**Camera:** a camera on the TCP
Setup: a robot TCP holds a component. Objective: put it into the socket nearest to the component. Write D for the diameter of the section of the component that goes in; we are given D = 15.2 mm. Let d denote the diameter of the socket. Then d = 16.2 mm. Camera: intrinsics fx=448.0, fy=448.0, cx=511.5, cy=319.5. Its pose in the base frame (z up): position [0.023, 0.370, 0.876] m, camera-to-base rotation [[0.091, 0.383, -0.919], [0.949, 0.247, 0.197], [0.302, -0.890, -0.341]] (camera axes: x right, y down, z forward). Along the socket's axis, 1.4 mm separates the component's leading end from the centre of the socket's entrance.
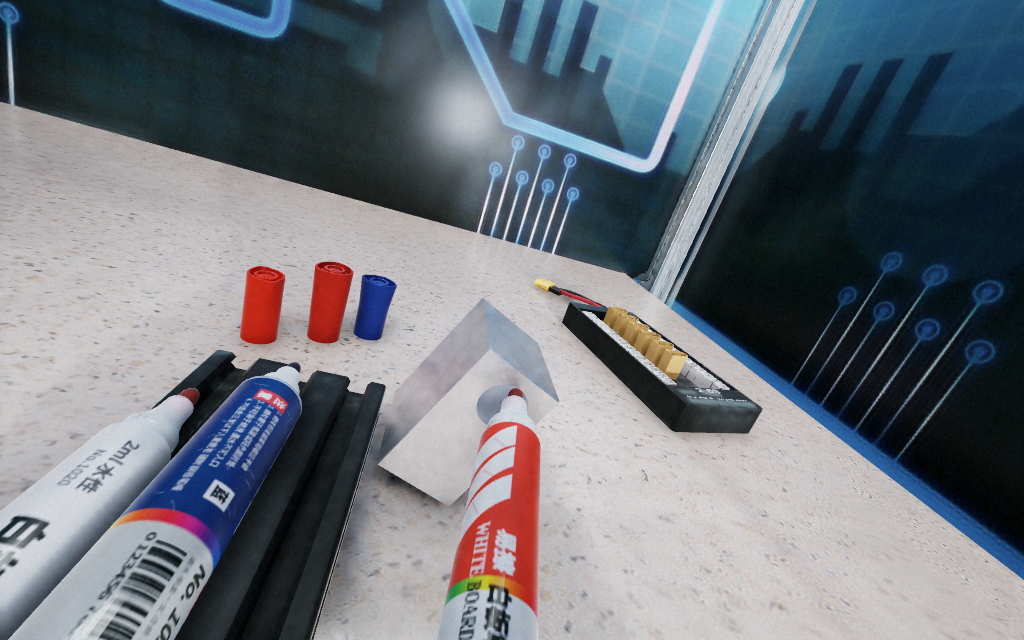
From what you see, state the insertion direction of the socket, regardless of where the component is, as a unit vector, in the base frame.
[-1.00, -0.02, 0.00]
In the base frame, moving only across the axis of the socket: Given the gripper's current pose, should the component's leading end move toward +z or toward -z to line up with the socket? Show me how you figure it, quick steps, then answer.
Move to the right ≈ -5.0 mm, along [-0.01, 0.90, 0.44]
Move away from the viewer ≈ 5.8 mm, along [-0.01, 0.44, -0.90]
z: -5.0 × 0.44 + 5.8 × -0.9 = -7.4 mm
Answer: -z
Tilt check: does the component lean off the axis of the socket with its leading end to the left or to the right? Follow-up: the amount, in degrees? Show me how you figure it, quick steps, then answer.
Leading end at [516, 390]
50 mm back along its center line: [501, 523]
If it were straight, that would be at [544, 523]
The difference has a component of 43.0 px to the left
At about 5.02 px/mm, that's 43.0 / 5.02 = 8.6 mm
Its rear end leans asin(8.6 / 50) = 10° that way, so its leading end points to the right
Answer: right, 10 degrees
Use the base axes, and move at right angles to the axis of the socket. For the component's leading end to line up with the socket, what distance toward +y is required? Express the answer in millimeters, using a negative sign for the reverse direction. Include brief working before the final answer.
Move to the right ≈ -5.0 mm, along [-0.01, 0.90, 0.44]
Move away from the viewer ≈ 5.8 mm, along [-0.01, 0.44, -0.90]
y: -5.0 × 0.9 + 5.8 × 0.44 = -1.9 mm
Answer: -1.9
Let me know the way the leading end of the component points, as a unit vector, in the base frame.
[-0.99, 0.15, 0.05]
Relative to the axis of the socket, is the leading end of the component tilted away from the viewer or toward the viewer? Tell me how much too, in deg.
away, 2 degrees
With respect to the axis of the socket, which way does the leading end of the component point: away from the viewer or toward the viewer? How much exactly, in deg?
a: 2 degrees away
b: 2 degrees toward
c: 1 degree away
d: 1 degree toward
a
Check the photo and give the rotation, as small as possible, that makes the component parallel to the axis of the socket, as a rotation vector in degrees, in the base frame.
[0, -3, 10]
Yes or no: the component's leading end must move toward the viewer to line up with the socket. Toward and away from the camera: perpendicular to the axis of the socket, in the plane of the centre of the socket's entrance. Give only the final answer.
no
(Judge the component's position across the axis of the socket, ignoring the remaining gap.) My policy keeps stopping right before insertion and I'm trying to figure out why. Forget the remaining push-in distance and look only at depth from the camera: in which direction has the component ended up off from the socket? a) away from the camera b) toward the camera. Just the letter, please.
b
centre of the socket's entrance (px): [502, 407]
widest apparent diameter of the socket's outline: 52 px
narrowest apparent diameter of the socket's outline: 44 px
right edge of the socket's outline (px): [528, 402]
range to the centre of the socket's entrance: 14.1 cm
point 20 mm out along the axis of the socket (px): [509, 449]
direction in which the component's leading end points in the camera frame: [0.07, -0.38, 0.92]
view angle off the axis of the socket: 34 degrees
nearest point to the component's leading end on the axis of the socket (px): [502, 409]
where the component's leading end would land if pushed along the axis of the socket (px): [515, 388]
